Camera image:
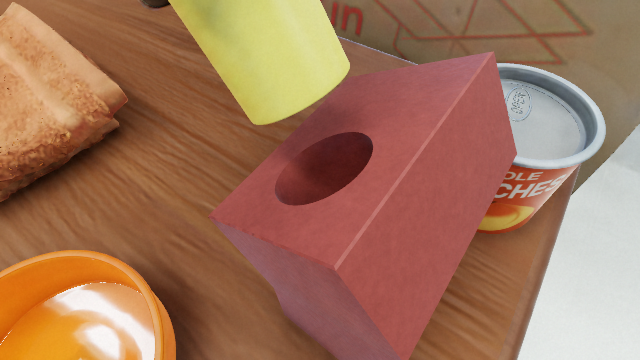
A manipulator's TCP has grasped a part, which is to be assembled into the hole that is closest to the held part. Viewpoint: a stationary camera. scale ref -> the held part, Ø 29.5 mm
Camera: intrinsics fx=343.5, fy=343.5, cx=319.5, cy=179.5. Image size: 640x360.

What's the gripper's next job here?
Move the part 5.0 mm to the left and 3.8 mm toward the viewer. Then push it straight in.

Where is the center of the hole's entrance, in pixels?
(321, 165)

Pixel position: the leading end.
(299, 92)

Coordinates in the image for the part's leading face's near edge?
(309, 106)

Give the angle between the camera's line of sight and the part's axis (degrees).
74.9°

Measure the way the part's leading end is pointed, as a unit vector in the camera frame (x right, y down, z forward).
[0.47, 0.74, 0.49]

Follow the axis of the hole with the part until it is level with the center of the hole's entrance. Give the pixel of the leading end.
(333, 151)

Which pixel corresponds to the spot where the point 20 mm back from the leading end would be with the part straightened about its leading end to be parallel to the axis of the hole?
(257, 18)
